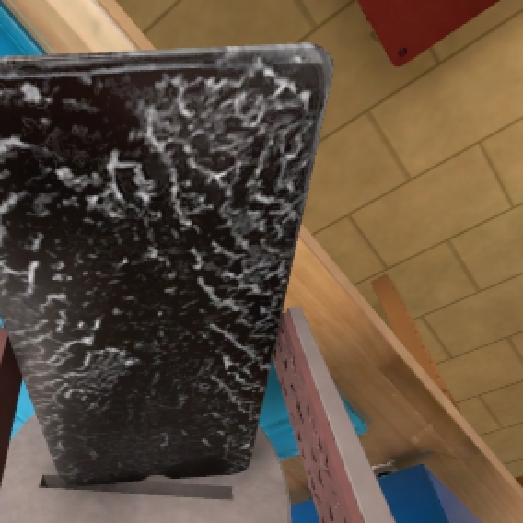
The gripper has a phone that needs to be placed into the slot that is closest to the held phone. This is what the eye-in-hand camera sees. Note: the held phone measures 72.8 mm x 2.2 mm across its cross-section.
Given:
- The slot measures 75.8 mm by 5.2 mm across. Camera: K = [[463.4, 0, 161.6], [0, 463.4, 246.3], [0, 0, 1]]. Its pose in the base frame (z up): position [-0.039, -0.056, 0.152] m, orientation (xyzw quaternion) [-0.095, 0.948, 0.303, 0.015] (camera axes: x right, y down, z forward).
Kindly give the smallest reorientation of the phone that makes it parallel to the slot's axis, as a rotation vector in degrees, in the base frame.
[5, 1, 1]

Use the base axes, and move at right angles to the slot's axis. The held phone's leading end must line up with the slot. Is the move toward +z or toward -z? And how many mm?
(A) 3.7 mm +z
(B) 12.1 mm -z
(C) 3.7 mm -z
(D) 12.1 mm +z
A

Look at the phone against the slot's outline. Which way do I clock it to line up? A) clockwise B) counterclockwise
A

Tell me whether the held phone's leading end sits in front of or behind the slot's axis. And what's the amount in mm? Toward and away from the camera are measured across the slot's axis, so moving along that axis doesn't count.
1.9 mm behind

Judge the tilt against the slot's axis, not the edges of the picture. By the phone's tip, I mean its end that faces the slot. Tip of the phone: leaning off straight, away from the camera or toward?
Away

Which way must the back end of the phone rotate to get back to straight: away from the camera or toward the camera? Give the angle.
Away from the camera, 5°

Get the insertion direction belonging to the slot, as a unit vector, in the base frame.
[-0.20, 0.98, 0.00]

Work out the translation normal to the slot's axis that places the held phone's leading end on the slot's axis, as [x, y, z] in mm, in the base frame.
[7.6, 1.6, 3.7]

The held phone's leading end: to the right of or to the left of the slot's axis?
Right

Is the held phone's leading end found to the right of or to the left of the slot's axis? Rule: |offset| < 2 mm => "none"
Right
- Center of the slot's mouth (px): (135, 486)
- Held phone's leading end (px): (156, 477)
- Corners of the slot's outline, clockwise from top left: (42, 474), (233, 486), (233, 500), (38, 487)
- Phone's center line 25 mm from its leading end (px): (153, 446)
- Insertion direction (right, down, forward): [0.03, 0.82, 0.57]
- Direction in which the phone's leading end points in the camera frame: [0.02, 0.77, 0.64]
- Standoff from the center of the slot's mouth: 0.9 mm
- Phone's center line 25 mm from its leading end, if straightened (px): (153, 440)
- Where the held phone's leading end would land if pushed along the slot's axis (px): (156, 479)
